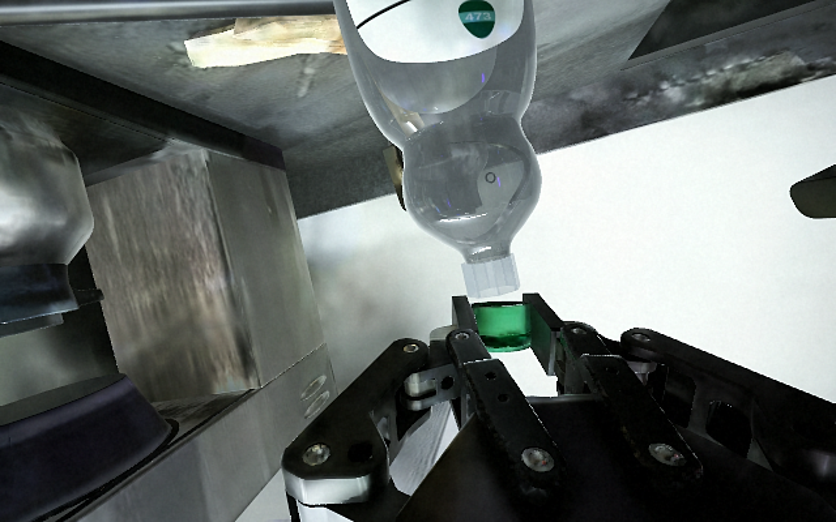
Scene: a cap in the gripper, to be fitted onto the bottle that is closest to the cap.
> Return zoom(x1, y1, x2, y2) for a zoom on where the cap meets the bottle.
zoom(440, 270, 580, 410)
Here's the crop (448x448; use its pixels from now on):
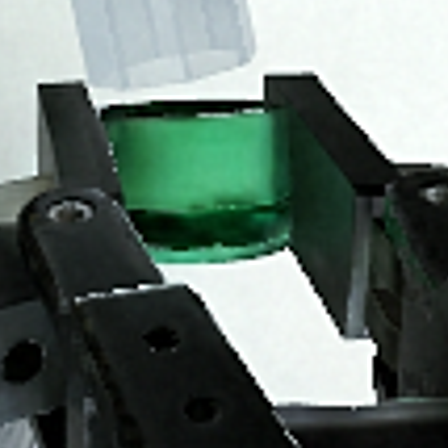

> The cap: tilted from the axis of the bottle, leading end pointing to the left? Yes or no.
no

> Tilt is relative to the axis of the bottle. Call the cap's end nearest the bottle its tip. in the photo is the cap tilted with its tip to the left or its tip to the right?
right

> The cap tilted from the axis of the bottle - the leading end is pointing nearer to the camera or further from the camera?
further

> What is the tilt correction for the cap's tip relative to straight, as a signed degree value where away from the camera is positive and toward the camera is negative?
-7°

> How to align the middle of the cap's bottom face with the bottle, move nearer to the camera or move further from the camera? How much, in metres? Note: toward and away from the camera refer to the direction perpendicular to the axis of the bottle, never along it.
Unclear from this view: somewhere between 0.0070 m nearer and 0.0080 m further. I'd look again from closer, or from another side.
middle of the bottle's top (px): (173, 68)
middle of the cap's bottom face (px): (179, 107)
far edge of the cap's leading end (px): (175, 99)
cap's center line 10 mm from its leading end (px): (183, 175)
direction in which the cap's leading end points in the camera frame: [-0.06, -1.00, 0.05]
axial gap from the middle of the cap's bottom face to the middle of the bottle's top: 0.0055 m
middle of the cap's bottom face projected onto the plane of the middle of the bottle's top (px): (171, 70)
